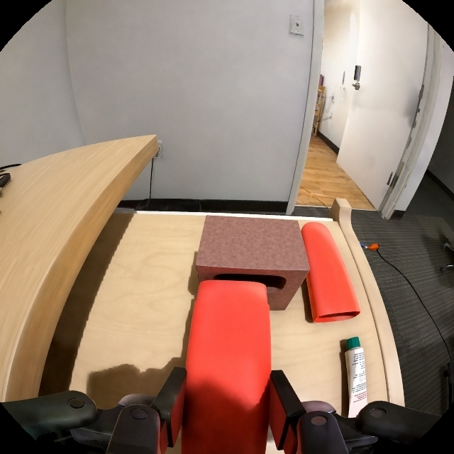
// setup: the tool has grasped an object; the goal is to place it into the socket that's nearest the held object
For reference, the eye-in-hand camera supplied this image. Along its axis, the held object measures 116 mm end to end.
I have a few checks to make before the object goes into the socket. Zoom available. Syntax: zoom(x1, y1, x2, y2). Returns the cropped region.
zoom(130, 184, 400, 454)
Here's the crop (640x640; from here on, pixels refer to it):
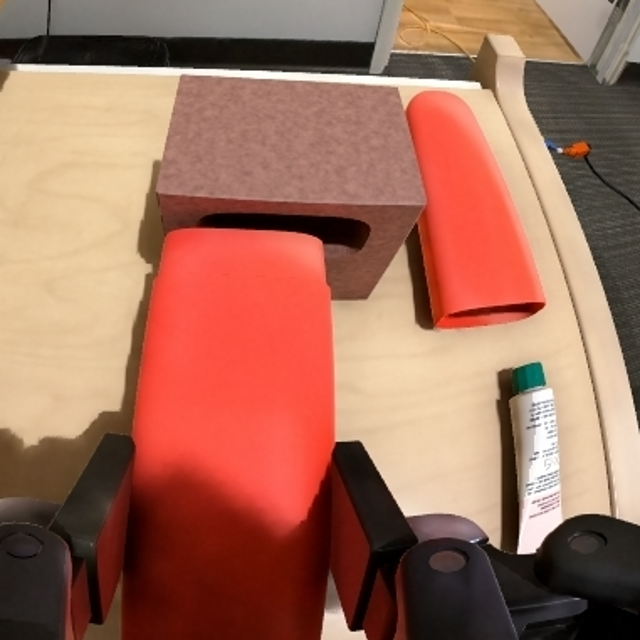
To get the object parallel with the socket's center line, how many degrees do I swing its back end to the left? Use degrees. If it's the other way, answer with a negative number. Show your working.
Leading end at x=243, y=248
50 mm back along its center line: x=232, y=442
If it were straight, that would be at x=230, y=444
The difference has a component of 3.3 px to the right
At about 4.83 px/mm, that's 3.3 / 4.83 = 0.7 mm
Its back end leans asin(0.7 / 50) = 1° that way, so its leading end points to the left
=> 1
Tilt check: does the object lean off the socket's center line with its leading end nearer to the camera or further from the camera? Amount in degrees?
further, 5 degrees
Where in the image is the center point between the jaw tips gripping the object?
x=230, y=479
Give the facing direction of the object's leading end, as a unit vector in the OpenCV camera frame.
[0.06, -0.62, 0.78]
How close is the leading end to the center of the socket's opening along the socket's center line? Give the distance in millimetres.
3.9 mm
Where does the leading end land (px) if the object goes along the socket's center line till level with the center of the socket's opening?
x=244, y=236
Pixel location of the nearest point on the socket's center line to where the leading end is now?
x=283, y=250
